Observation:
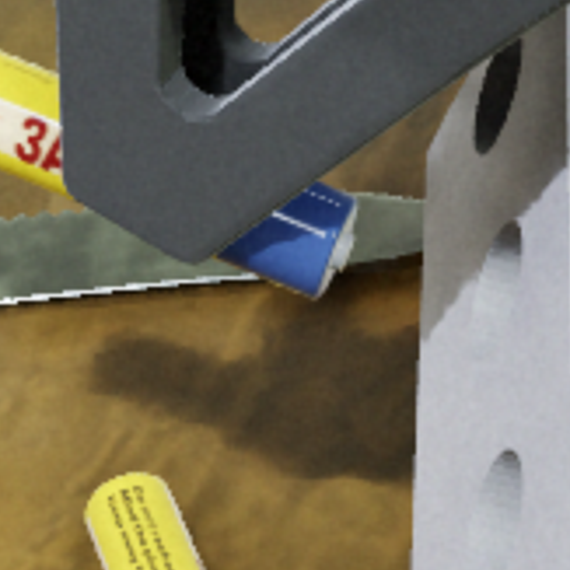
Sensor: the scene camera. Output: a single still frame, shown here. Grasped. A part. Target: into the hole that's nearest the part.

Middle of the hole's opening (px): (495, 290)
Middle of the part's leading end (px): (347, 253)
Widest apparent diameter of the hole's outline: 145 px
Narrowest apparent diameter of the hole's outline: 40 px
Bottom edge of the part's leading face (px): (326, 305)
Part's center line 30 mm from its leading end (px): (49, 130)
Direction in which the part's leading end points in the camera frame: [0.92, 0.38, -0.08]
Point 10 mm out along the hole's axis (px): (394, 265)
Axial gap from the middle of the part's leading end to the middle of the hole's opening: 14.5 mm
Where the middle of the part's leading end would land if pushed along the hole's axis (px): (495, 290)
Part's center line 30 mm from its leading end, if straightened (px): (25, 173)
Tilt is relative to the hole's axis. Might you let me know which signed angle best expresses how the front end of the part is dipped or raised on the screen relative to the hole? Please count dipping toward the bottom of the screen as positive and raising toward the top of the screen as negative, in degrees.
+8°
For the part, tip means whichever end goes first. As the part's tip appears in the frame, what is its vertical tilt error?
Tip tilted down
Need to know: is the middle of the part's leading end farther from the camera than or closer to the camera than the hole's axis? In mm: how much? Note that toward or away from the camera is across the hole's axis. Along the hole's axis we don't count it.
Farther, 0.1 mm
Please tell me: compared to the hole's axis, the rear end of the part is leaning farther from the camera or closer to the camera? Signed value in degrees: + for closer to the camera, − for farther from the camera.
-17
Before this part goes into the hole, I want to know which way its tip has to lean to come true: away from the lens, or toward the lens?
Away from the lens
